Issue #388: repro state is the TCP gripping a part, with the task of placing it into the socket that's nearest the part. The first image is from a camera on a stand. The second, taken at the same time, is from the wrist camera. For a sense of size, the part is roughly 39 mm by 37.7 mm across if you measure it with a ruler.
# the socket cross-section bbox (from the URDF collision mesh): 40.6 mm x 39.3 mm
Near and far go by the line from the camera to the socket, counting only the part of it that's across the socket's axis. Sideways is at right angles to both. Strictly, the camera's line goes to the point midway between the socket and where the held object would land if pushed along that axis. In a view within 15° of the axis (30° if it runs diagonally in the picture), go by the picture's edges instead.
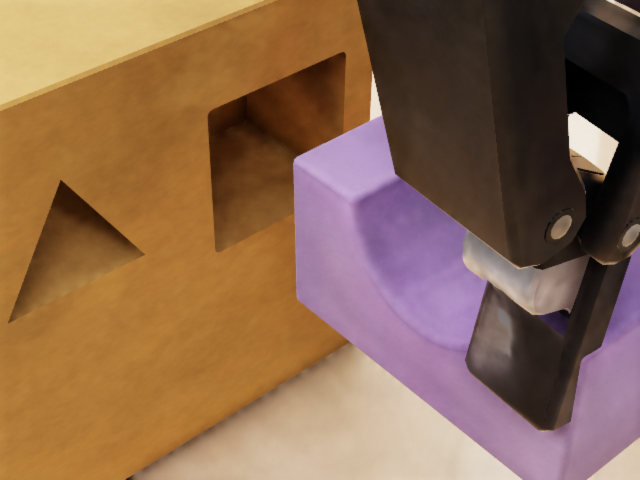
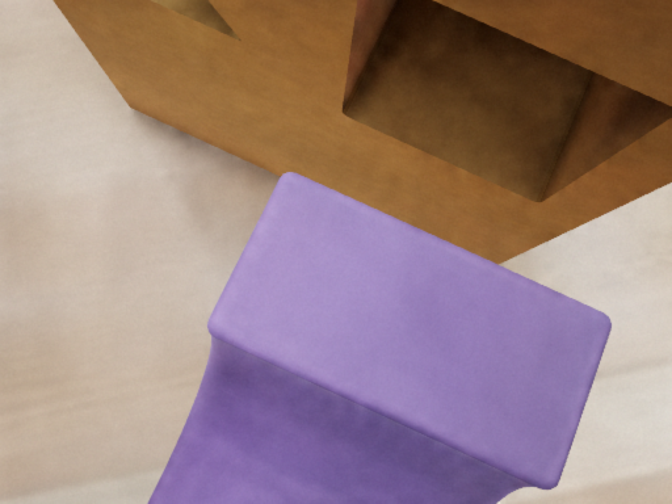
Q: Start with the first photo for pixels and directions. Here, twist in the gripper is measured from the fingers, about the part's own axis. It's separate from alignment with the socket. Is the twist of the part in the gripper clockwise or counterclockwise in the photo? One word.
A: counterclockwise
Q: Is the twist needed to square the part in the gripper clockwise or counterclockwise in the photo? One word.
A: clockwise
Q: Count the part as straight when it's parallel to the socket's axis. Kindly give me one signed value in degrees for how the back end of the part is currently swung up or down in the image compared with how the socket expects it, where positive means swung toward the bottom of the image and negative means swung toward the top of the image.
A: -2°
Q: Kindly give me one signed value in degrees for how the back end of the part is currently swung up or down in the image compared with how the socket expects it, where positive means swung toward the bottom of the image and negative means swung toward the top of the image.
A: -2°
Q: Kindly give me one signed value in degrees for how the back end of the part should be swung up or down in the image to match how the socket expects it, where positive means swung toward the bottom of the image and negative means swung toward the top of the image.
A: +2°
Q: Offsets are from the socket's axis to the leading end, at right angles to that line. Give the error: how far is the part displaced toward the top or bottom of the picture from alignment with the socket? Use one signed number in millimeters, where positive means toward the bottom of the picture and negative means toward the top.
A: -3 mm
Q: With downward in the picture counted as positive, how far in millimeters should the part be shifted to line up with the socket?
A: +3 mm
